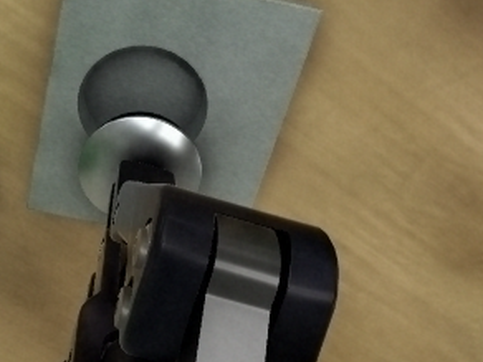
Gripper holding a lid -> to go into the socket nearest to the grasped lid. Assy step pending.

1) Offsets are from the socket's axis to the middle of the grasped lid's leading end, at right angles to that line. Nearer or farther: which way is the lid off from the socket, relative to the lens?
Farther
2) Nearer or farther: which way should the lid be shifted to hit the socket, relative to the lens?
Nearer
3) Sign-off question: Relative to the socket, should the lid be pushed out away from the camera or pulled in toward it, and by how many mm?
In toward the camera, 24 mm
